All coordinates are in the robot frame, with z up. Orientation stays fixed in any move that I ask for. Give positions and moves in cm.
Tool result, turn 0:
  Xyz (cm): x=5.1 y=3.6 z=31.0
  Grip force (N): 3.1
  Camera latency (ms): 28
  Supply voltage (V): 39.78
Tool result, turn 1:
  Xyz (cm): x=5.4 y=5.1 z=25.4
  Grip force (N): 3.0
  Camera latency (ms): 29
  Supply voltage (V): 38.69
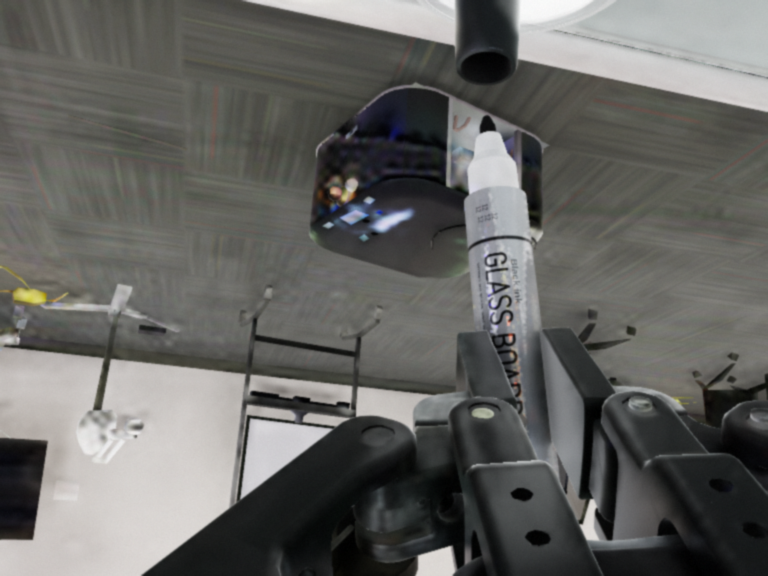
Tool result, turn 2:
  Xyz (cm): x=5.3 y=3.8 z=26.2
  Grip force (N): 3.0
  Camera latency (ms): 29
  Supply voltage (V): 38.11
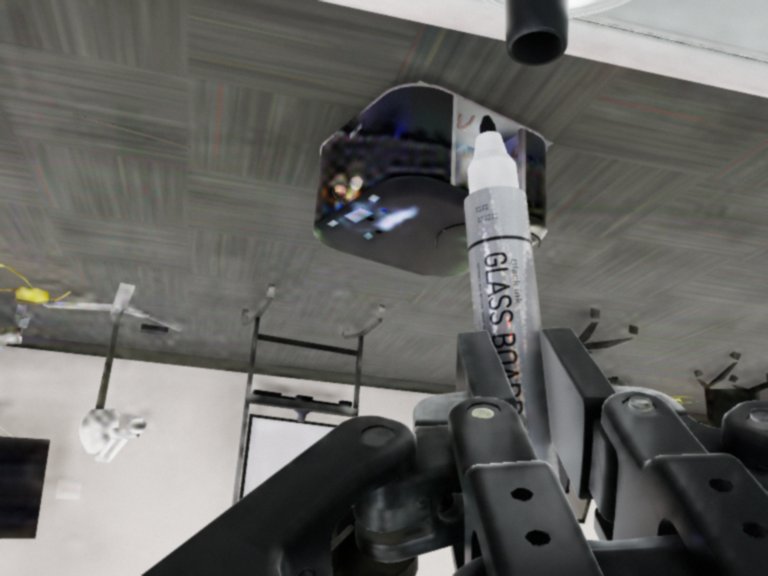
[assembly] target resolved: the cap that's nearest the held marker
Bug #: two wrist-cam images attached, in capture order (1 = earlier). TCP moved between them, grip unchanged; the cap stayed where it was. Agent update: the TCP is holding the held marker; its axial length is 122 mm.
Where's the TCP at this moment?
x=5.3 y=3.8 z=26.2
